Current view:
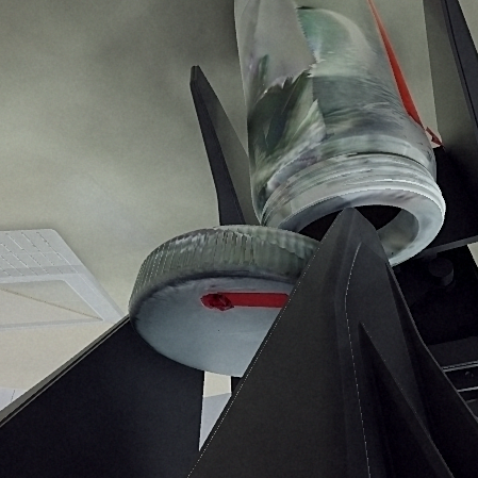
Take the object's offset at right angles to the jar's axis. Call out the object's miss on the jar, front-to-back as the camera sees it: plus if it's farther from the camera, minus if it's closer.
-5 mm

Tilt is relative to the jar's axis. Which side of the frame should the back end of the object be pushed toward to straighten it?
Right

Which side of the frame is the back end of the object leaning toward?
Left

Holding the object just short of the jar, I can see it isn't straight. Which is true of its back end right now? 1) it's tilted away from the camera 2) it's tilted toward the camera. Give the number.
2

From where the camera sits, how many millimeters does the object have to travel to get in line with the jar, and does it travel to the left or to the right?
26 mm, to the right

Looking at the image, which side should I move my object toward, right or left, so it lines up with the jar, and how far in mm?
Right, 26 mm

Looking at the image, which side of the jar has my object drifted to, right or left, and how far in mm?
Left, 26 mm
